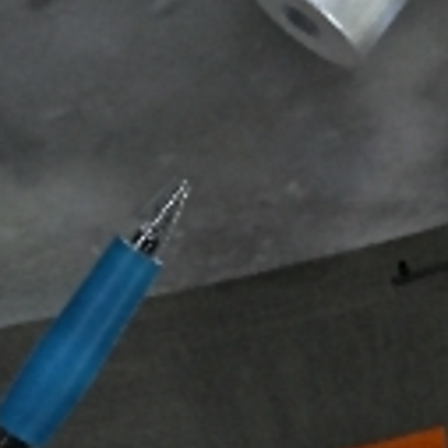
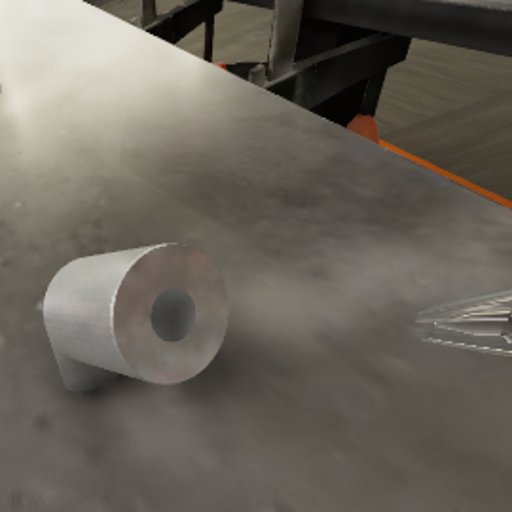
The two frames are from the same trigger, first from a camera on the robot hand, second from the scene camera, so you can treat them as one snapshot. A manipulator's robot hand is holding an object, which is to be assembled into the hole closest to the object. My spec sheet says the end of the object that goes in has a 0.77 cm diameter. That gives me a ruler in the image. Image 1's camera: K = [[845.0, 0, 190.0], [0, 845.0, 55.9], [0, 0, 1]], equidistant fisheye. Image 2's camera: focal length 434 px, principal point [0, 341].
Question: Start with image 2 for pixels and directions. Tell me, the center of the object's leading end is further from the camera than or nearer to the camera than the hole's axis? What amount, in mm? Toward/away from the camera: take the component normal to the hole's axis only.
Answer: further, 2 mm

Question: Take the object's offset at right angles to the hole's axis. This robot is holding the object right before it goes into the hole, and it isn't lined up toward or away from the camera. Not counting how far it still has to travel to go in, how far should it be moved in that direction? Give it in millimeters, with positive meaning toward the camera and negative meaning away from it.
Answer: +2 mm

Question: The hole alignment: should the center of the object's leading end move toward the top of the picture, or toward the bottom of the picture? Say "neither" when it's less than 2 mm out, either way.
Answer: neither

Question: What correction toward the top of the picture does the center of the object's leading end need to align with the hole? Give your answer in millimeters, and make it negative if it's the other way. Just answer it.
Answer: -1
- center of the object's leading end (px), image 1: [185, 180]
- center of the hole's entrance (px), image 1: [302, 22]
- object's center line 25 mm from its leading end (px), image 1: [107, 298]
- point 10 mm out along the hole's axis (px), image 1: [268, 64]
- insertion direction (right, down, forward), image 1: [0.63, -0.76, 0.15]
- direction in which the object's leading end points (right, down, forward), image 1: [0.55, -0.83, 0.15]
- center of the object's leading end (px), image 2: [425, 324]
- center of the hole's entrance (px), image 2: [173, 315]
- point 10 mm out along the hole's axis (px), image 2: [217, 318]
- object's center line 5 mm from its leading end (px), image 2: [493, 322]
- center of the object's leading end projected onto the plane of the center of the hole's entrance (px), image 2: [184, 311]
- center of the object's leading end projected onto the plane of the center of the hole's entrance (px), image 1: [307, 29]

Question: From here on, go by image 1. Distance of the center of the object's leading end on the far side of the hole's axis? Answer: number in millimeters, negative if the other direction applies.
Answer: 2
